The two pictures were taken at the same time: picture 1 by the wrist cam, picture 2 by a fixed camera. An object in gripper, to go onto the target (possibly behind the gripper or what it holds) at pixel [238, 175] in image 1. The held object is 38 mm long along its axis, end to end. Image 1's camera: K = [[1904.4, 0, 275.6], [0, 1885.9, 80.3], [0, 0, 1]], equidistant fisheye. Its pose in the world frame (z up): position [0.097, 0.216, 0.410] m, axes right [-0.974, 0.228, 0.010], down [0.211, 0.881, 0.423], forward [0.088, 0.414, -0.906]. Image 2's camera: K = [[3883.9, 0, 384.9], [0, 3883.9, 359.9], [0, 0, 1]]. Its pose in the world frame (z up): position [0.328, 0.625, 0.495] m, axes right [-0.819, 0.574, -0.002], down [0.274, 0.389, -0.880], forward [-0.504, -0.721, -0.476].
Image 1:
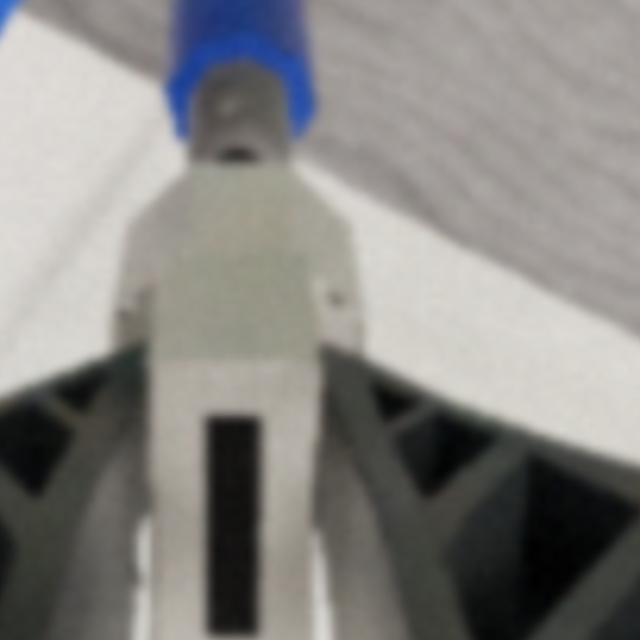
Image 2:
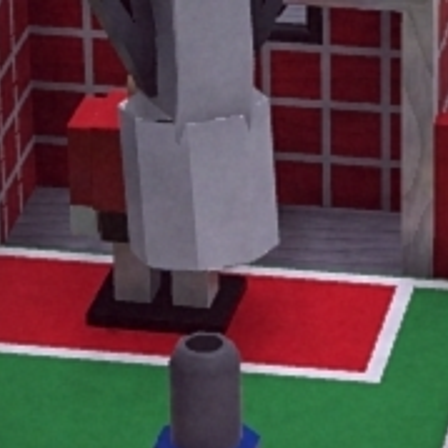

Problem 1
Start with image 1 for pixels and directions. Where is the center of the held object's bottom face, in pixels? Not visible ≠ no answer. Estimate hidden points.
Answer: (239, 265)
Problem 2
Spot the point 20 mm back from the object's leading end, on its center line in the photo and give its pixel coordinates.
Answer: (236, 386)
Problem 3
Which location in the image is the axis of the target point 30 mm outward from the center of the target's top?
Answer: (235, 393)
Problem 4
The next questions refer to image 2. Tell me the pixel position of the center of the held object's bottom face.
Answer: (204, 248)
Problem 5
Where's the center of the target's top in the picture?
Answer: (204, 343)
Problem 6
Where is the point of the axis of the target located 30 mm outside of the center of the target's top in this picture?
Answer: (198, 111)
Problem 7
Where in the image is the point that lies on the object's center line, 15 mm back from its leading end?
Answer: (195, 125)
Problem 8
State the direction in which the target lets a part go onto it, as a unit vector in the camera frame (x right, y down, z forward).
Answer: [0.00, 0.88, 0.48]
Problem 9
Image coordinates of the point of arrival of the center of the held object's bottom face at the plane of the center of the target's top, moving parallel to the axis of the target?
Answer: (207, 345)
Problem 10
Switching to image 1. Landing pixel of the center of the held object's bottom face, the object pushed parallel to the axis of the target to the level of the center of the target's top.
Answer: (240, 182)
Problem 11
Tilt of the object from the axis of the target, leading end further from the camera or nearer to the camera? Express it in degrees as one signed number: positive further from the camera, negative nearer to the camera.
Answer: 8
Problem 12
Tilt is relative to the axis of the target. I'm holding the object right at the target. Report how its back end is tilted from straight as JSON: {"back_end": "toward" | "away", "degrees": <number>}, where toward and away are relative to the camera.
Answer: {"back_end": "toward", "degrees": 8}
